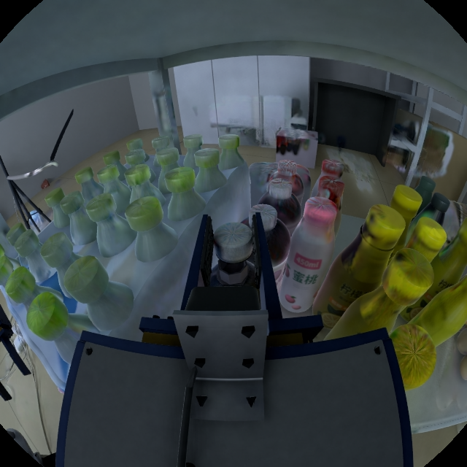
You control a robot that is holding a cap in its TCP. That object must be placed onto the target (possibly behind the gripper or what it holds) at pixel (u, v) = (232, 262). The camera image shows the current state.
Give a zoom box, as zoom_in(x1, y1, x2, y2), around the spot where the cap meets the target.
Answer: zoom_in(190, 200, 290, 300)
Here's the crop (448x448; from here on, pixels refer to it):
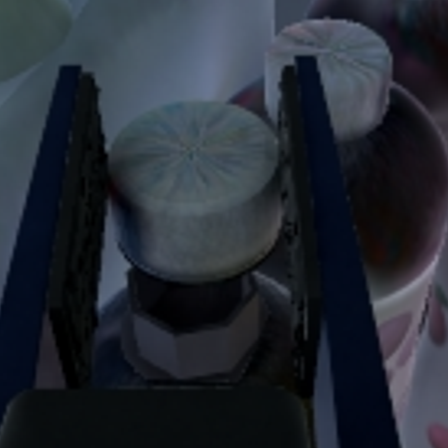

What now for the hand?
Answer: Shift the cap 2.6 mm to the left and 4.8 mm nearer to the camera. Then guide it straight on.

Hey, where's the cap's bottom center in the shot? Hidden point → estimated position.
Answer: (198, 222)

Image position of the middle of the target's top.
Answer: (191, 281)

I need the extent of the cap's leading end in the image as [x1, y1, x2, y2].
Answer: [115, 165, 282, 287]

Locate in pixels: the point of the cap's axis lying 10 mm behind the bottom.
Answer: (194, 184)

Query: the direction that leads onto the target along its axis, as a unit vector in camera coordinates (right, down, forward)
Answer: [0.06, 0.74, 0.67]

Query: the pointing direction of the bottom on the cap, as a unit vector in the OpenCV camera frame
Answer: [0.07, 0.74, 0.67]

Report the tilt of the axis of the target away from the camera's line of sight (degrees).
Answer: 40

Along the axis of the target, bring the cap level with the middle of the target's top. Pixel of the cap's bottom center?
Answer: (202, 262)
